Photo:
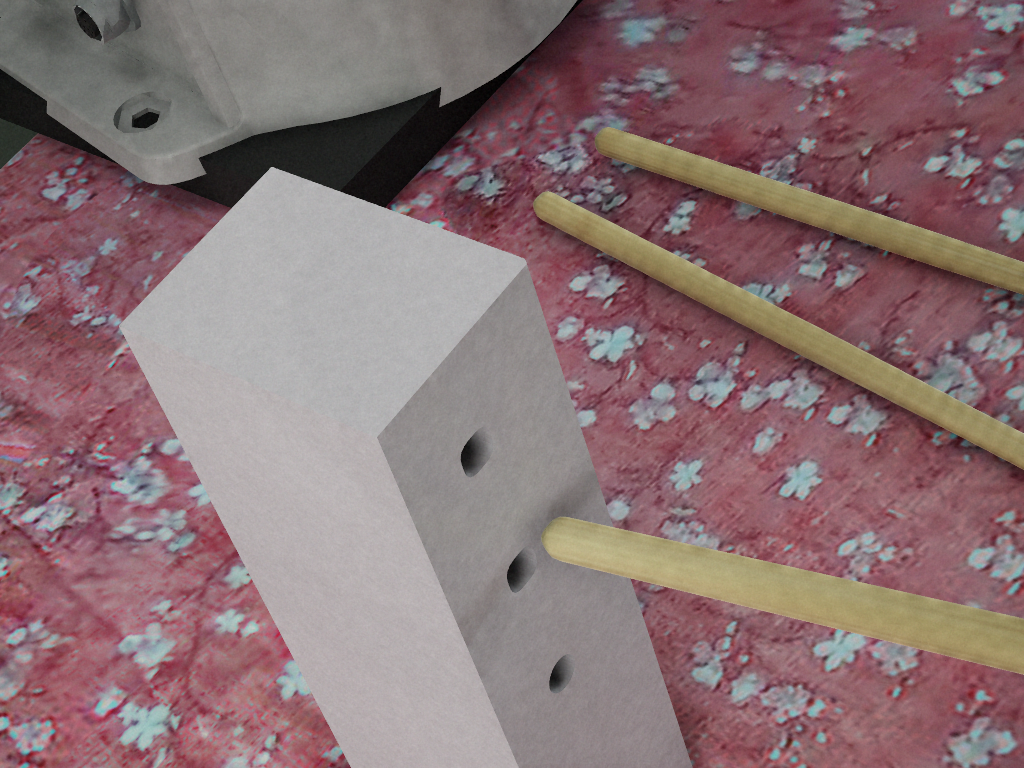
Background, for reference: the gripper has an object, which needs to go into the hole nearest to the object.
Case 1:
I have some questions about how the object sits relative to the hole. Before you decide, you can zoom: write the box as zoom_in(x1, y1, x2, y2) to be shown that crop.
zoom_in(420, 420, 670, 670)
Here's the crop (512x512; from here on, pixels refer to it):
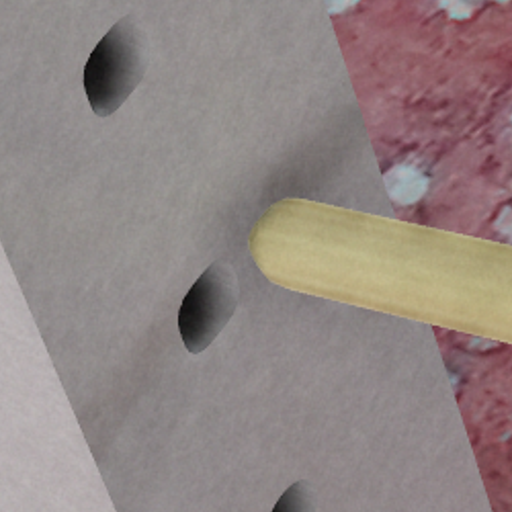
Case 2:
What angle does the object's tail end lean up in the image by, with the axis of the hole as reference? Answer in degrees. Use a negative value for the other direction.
7
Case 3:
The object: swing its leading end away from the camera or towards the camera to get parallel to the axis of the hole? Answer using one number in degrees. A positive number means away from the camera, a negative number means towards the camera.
-14
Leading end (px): (267,237)
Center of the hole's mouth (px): (209,305)
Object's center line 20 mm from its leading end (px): (439,277)
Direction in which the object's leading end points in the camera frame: [-0.69, -0.12, 0.71]
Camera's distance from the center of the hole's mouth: 40.8 cm
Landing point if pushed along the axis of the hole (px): (237,224)
